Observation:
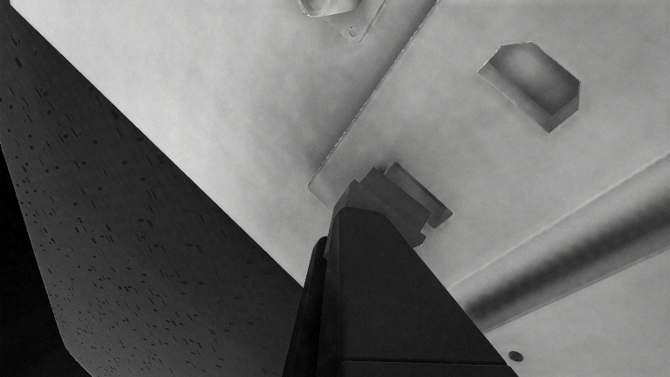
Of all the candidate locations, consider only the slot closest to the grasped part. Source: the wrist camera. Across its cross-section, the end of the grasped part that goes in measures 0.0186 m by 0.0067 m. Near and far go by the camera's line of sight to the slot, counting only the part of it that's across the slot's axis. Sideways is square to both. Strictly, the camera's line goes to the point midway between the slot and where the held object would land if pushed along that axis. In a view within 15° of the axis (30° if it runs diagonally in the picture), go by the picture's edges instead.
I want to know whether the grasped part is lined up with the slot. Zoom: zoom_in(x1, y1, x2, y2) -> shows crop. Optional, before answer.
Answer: zoom_in(300, 110, 480, 290)
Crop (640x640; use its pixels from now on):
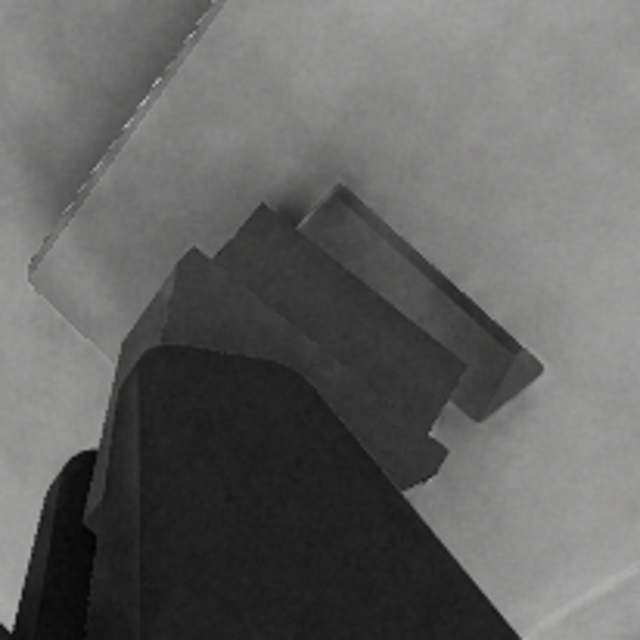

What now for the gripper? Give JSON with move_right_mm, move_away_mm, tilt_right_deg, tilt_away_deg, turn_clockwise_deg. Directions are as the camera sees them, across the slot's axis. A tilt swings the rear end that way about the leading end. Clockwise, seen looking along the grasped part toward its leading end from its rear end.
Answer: {"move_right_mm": 3.6, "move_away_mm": -2.6, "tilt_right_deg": -2, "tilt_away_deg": -6, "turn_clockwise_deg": 3}

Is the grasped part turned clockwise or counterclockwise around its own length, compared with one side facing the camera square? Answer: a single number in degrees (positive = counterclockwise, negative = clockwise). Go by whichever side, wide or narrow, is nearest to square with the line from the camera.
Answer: -4

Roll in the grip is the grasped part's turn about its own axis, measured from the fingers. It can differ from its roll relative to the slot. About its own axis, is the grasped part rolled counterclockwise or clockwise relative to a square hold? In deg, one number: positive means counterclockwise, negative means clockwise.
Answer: -1
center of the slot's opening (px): [408, 304]
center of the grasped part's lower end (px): [341, 309]
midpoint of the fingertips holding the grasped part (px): [178, 429]
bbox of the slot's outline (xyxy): [280, 181, 545, 424]
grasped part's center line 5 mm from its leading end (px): [313, 348]
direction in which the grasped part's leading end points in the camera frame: [0.51, -0.53, 0.68]
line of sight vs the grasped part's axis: 42°
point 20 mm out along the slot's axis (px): [298, 454]
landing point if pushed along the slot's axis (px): [350, 298]
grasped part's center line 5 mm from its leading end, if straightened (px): [314, 342]
